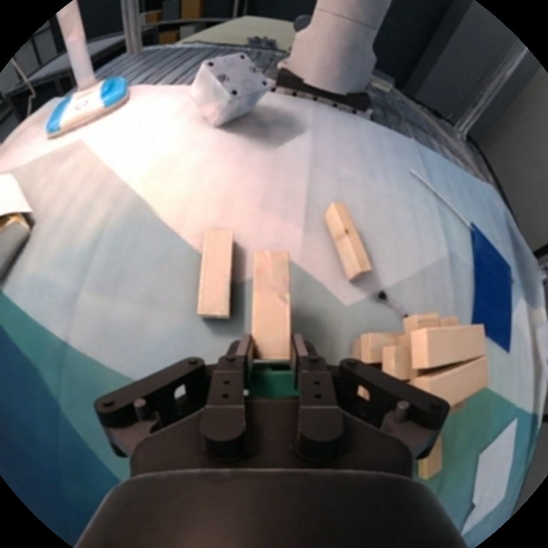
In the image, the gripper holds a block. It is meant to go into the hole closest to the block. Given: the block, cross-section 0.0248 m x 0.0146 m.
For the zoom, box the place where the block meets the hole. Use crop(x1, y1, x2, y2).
crop(160, 180, 370, 390)
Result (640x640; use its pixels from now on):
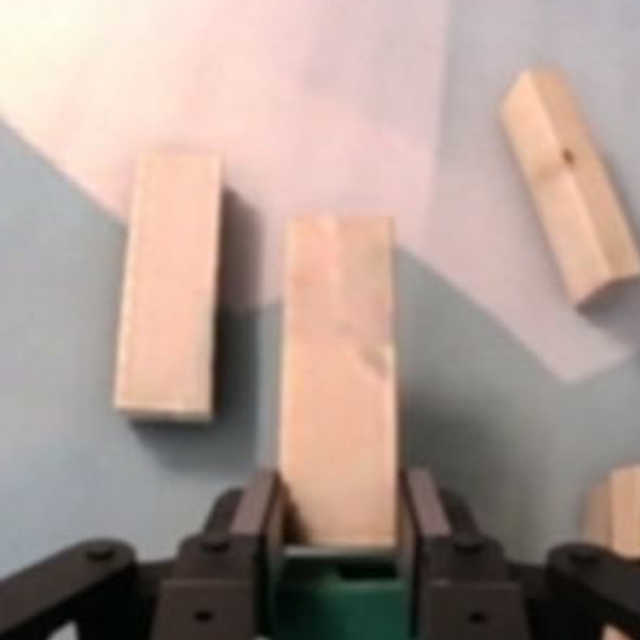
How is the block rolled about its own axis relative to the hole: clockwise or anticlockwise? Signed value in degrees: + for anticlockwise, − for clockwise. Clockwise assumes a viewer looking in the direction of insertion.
-13
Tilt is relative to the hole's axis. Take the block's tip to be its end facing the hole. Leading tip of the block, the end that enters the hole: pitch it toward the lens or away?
Away
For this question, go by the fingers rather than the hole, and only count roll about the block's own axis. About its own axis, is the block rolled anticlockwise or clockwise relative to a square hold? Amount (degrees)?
Clockwise, 5°
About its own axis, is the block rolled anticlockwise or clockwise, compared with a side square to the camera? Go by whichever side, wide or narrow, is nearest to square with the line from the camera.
Clockwise
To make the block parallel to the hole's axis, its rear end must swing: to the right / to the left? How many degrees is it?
Right, 1°
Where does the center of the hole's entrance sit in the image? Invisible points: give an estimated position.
[396, 570]
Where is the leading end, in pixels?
[339, 547]
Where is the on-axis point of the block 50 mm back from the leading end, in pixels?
[341, 326]
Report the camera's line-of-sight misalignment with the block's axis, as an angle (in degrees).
89°
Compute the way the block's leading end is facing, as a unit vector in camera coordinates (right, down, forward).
[-0.01, 0.94, -0.35]
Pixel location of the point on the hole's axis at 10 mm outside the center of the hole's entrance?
[398, 526]
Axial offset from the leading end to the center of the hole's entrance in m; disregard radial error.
0.005 m
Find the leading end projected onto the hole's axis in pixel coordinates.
[397, 549]
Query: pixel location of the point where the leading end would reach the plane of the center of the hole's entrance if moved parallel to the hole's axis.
[339, 567]
